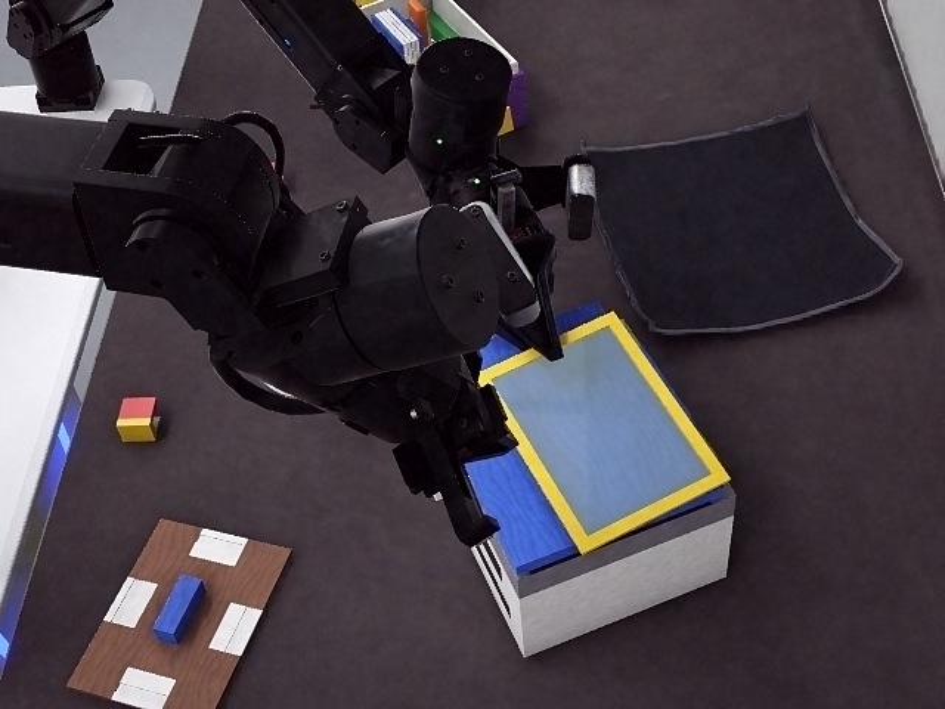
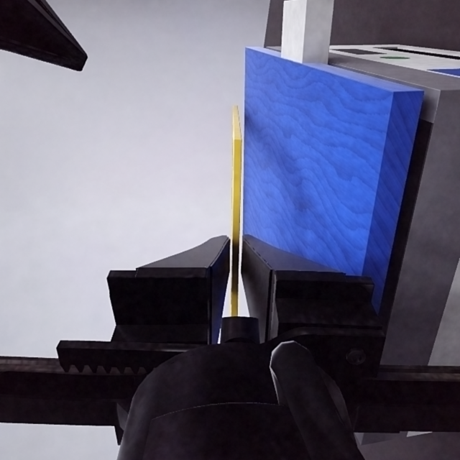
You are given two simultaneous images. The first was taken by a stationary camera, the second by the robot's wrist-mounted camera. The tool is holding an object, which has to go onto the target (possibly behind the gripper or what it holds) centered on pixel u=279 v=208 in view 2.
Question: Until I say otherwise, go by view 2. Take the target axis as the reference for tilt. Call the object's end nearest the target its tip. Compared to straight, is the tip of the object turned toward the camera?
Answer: Yes
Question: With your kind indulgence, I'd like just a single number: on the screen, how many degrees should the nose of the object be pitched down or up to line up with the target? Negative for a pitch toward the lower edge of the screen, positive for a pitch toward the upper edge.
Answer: +5°
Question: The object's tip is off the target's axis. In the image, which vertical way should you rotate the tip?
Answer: Up
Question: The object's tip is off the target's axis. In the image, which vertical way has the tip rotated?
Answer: Down
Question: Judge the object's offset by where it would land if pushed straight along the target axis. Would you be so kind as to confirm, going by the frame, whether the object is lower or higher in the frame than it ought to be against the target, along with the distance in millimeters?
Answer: Higher, 2.6 mm
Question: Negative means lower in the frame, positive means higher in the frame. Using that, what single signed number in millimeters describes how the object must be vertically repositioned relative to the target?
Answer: -2.6 mm
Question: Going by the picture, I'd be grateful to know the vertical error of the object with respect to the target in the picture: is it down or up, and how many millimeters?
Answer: Up, 2.6 mm
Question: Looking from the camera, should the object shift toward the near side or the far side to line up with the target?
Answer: Near side
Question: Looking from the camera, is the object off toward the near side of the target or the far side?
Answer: Far side
